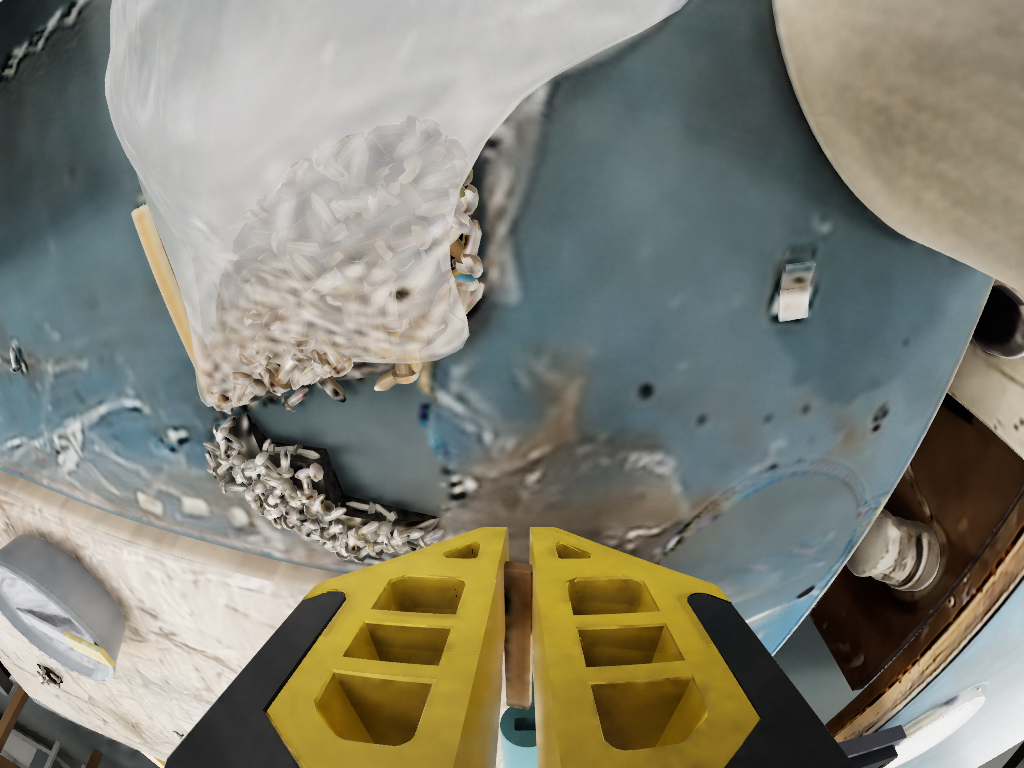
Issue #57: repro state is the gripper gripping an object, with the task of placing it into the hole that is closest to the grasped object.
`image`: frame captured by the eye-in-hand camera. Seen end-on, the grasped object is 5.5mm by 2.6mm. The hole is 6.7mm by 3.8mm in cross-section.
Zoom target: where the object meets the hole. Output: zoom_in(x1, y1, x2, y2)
zoom_in(450, 608, 610, 768)
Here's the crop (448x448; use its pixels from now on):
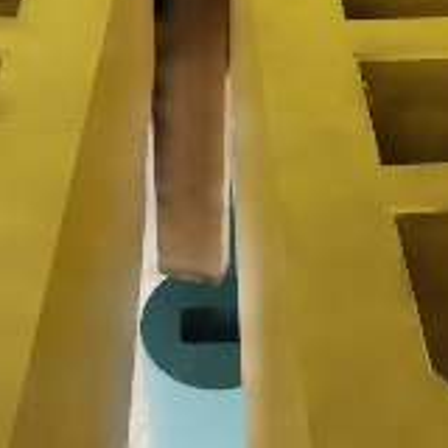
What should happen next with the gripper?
Swing the object's back end 5 degrees towards the camera, pivoting on its leading end. Roll it 13 degrees counterclockwise, as seen from its back end. Shift the object 2.0 mm right and 0.8 mm away from the camera. Then slide it straight in.
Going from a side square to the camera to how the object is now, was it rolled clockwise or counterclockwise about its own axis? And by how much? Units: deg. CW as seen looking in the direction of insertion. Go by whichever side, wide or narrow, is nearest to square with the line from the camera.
Clockwise, 13 degrees
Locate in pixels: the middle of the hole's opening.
(216, 324)
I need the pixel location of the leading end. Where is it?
(193, 270)
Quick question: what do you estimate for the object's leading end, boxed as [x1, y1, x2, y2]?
[156, 252, 229, 288]
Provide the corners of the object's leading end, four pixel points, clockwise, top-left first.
(163, 252), (229, 263), (223, 288), (156, 277)
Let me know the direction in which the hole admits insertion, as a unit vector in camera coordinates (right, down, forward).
[0.01, 0.88, 0.47]
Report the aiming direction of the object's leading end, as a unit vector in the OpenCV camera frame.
[0.01, 0.92, 0.39]
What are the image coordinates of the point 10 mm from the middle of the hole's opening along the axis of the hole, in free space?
(218, 277)
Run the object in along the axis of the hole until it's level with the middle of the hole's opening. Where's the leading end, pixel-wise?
(193, 332)
